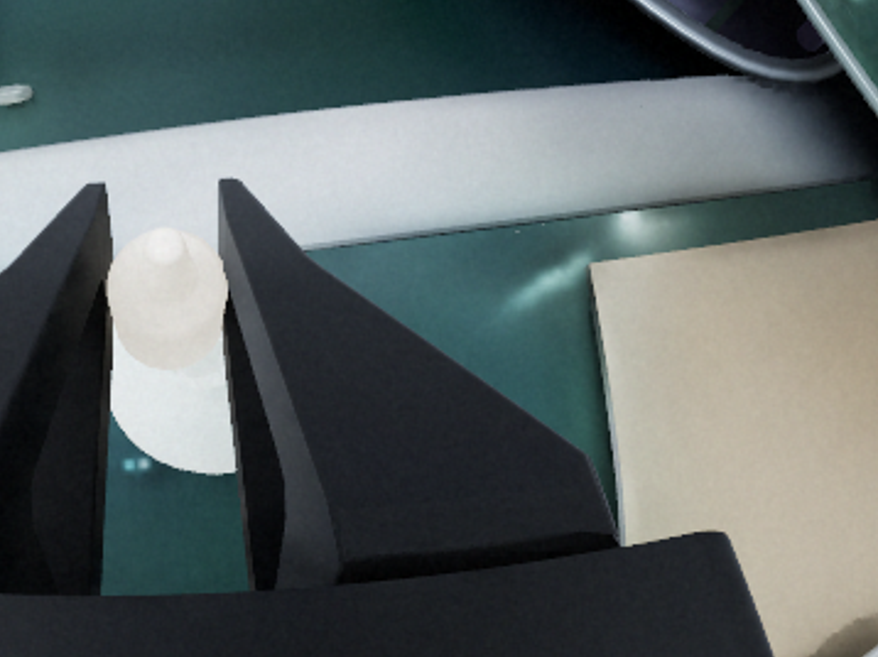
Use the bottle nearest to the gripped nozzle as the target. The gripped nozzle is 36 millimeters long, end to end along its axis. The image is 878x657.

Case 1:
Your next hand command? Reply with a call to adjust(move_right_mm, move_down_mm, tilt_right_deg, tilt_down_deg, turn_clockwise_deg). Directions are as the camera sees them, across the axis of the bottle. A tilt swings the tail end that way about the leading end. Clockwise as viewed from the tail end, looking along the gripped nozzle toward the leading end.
adjust(2.4, 0.1, -5, 1, 0)
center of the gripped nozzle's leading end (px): (169, 316)
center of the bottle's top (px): (197, 343)
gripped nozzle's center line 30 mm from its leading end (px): (159, 256)
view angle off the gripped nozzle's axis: 14°
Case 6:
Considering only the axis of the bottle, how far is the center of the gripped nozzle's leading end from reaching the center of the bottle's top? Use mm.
Hard to tell when looking along the axis: about 9 to 25 mm. A look from the side would settle it.
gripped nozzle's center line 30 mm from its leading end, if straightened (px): (138, 262)
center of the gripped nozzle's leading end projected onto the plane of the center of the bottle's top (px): (184, 343)
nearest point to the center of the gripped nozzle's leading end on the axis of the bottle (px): (184, 316)
